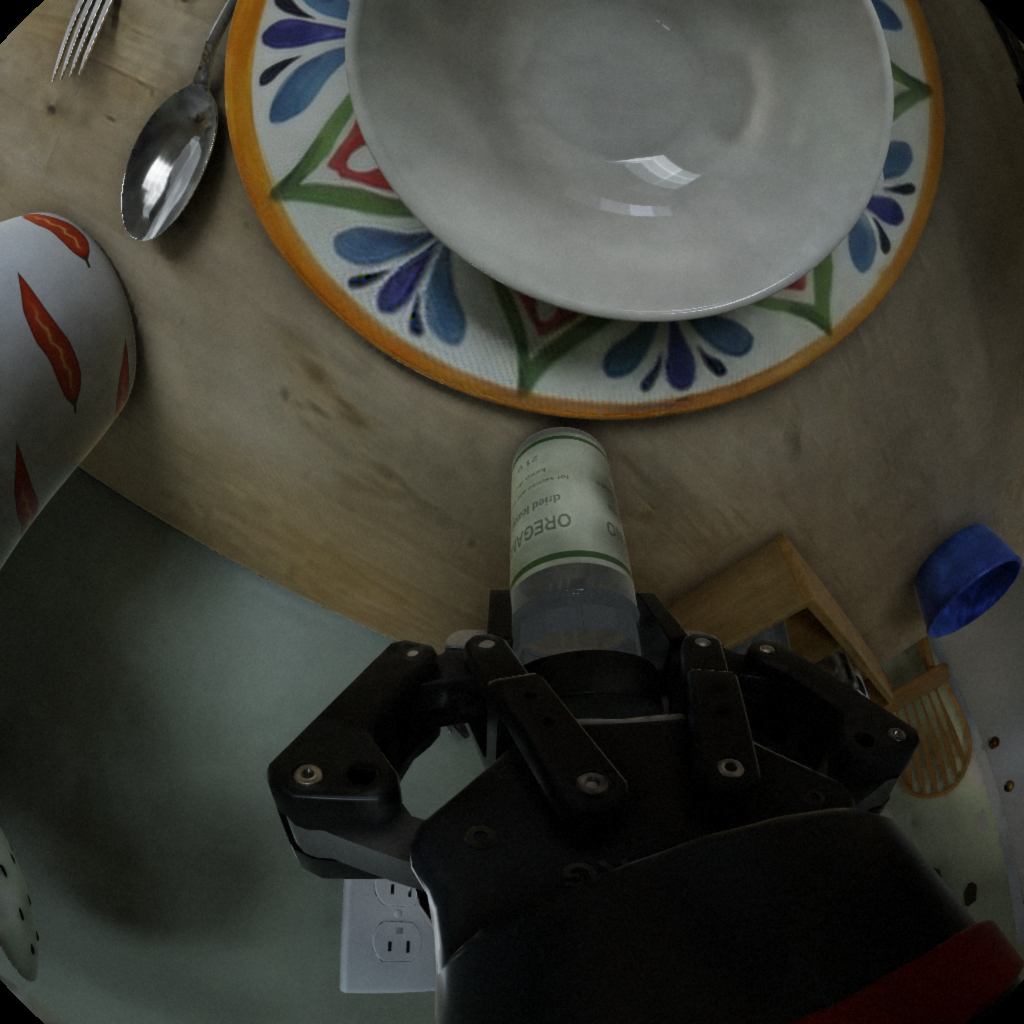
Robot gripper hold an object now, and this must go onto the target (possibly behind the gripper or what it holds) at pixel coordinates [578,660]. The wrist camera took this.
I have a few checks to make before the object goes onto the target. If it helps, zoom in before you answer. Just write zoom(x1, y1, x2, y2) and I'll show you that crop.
zoom(480, 560, 700, 780)
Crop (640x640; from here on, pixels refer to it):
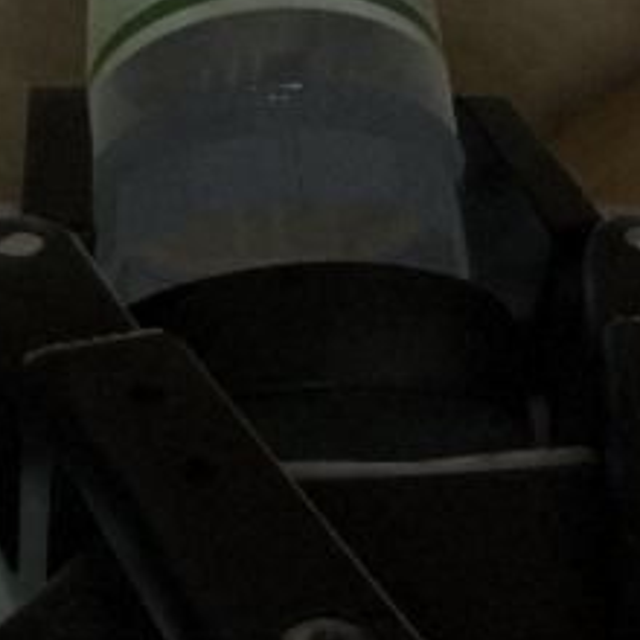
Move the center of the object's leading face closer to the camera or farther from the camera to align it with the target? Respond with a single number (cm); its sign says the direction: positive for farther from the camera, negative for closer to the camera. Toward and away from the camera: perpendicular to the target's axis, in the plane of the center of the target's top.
0.30
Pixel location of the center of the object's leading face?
[293, 371]
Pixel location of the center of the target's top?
[285, 292]
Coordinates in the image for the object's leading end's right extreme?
[519, 343]
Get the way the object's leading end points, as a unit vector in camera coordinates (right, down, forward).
[-0.01, -0.69, 0.72]
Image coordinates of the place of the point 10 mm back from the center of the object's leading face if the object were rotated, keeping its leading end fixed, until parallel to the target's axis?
[300, 453]
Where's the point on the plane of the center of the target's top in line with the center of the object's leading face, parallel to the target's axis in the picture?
[285, 280]
